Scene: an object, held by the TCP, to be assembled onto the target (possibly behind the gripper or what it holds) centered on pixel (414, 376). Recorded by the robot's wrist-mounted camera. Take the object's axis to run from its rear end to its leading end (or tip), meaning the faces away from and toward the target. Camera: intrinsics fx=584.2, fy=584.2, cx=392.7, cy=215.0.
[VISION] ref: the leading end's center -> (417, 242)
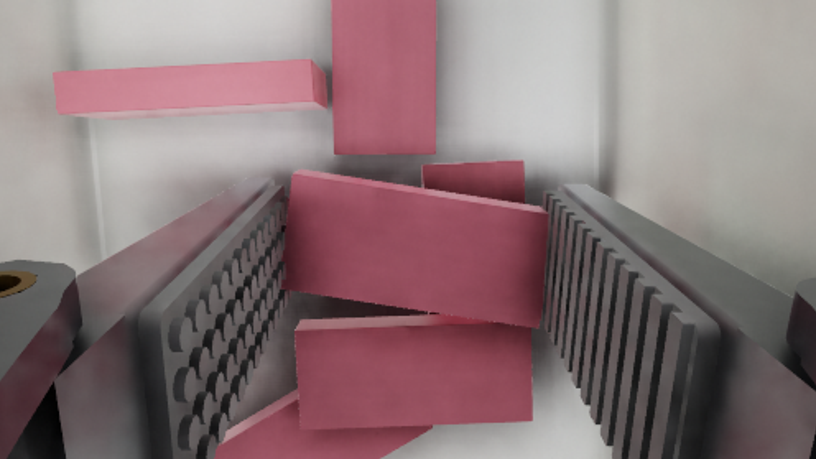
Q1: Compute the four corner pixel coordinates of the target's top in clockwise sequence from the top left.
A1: (292, 329), (532, 320), (534, 423), (298, 431)

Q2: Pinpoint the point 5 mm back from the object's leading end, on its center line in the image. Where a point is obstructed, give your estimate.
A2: (418, 249)

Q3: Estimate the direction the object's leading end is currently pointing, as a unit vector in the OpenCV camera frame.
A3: [0.01, -0.19, 0.98]

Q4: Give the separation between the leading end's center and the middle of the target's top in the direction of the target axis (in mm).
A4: 3.8 mm

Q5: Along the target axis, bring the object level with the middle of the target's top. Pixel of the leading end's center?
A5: (416, 239)

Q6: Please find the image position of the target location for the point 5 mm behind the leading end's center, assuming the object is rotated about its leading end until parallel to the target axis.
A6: (418, 247)

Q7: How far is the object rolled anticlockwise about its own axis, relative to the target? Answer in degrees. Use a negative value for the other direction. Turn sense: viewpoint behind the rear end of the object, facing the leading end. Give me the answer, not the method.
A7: -11.3

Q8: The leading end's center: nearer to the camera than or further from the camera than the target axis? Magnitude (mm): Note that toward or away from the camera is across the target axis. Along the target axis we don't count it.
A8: nearer, 26.4 mm

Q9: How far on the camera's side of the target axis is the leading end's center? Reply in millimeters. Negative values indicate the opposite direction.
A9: 26.4

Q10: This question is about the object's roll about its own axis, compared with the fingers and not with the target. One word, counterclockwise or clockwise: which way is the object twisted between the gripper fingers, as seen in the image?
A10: clockwise

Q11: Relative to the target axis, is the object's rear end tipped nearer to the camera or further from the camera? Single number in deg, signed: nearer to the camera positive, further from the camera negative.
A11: -4.6

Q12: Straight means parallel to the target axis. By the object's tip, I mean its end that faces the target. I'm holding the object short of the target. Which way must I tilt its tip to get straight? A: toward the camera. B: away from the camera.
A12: B

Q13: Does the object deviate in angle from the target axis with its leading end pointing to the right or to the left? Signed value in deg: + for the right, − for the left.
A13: 0.9
